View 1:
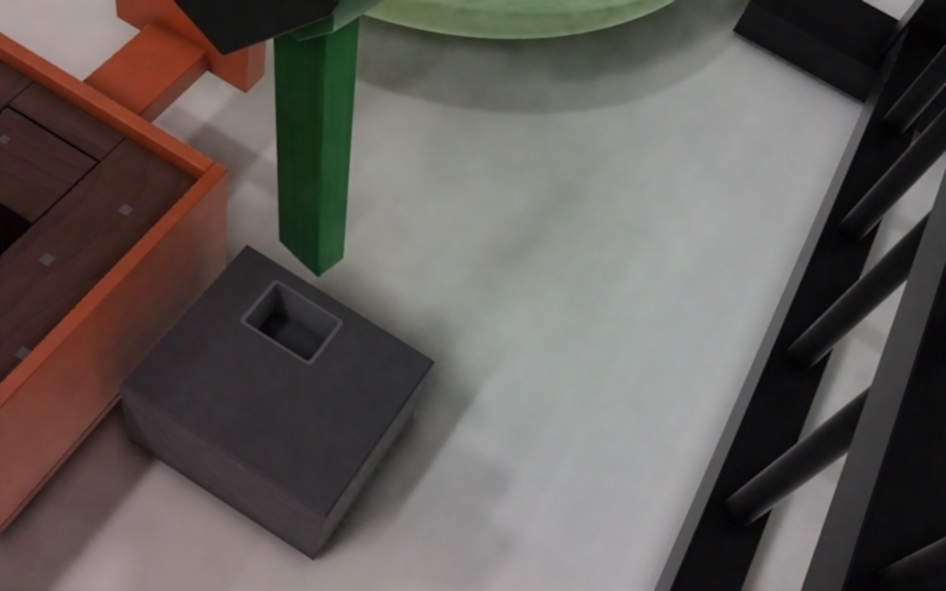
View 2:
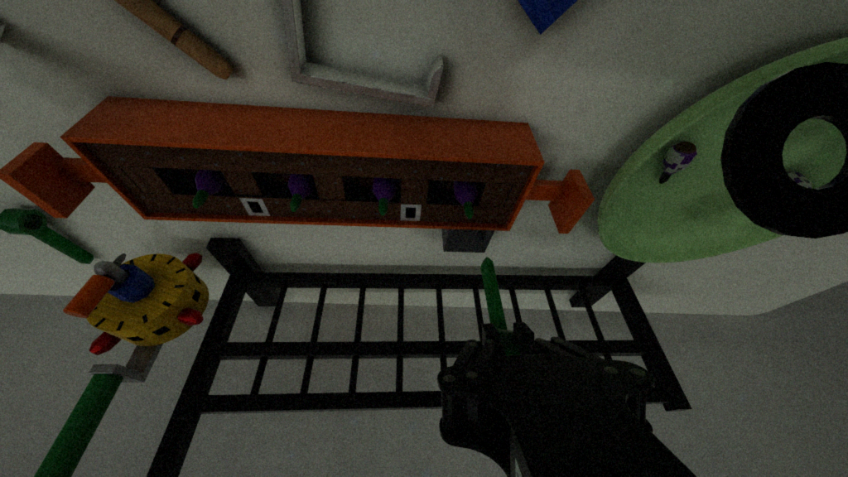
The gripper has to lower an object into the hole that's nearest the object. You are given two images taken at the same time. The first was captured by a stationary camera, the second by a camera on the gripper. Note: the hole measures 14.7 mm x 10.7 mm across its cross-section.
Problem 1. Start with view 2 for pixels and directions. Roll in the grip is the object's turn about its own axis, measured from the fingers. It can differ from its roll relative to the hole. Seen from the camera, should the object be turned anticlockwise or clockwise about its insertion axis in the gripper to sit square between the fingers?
Anticlockwise
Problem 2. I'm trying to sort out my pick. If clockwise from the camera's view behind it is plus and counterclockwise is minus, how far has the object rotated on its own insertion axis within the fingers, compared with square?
21°
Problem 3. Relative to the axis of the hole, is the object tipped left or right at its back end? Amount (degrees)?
Right, 1°
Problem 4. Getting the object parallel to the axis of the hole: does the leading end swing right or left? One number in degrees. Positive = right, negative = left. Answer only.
1
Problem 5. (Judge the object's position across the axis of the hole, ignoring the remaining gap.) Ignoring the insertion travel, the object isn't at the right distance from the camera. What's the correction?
Bring it closer to the camera.
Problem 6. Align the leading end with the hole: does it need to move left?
No
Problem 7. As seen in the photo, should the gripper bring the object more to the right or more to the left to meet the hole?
It should bring it more to the right.
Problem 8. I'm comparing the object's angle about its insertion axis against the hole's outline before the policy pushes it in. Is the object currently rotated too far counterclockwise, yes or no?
No.
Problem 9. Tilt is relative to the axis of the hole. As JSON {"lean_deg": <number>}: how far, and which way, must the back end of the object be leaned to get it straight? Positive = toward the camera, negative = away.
{"lean_deg": -4}
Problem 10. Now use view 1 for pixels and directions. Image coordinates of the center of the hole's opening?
(292, 321)
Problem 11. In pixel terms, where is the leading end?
(311, 264)
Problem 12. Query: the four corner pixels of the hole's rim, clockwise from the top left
(276, 282), (339, 321), (308, 361), (243, 321)
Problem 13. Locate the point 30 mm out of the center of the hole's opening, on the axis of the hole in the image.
(304, 235)
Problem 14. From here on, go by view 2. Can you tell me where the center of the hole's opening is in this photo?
(482, 234)
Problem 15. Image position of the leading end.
(485, 259)
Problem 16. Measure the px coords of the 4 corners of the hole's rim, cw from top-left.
(478, 229), (490, 229), (486, 240), (473, 239)
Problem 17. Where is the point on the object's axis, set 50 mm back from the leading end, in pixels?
(496, 317)
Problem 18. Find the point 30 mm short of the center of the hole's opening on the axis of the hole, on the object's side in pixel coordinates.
(487, 265)
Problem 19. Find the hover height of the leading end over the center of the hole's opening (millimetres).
22.8 mm
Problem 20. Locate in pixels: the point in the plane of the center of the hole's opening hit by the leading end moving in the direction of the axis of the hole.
(481, 236)
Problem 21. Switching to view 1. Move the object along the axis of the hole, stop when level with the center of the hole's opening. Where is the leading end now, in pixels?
(301, 327)
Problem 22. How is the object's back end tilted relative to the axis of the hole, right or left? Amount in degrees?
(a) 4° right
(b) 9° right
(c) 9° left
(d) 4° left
d
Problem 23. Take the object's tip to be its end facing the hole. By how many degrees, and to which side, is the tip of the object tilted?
4° to the right
